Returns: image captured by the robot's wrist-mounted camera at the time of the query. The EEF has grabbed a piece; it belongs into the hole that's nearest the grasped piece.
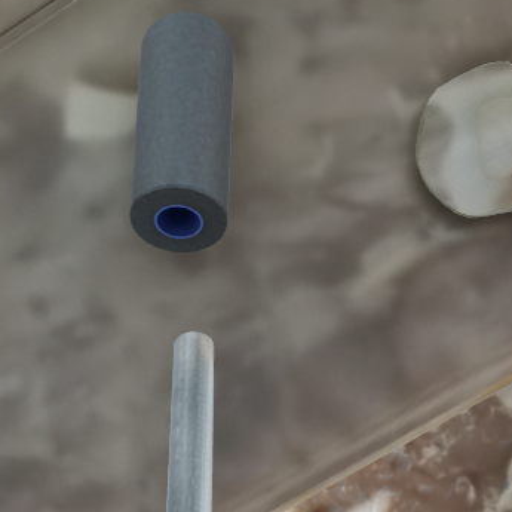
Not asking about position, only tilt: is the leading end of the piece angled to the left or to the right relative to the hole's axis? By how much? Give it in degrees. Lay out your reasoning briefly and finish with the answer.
Leading end at (194, 343)
30 mm back along its center line: (190, 463)
If it were straight, that would be at (187, 482)
The difference has a component of 1.0 px to the right
At about 5.12 px/mm, that's 1.0 / 5.12 = 0.2 mm
Its tail end leans asin(0.2 / 30) = 0° that way
Final answer: 0°
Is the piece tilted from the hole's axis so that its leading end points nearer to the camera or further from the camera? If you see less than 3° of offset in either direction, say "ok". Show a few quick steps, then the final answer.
If it were straight, the piece would be seen about 63° from end-on
It's seen about 46° from end-on
Its tail end leans 63 - 46 = 17° nearer to the camera, so its leading end points further from the camera
Final answer: Further
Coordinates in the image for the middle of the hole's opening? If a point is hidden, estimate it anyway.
(178, 222)
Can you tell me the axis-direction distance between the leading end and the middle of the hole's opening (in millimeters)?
27.9 mm
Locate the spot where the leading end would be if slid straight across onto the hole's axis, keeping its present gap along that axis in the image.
(172, 342)
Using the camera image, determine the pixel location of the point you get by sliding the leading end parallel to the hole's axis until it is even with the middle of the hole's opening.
(200, 223)
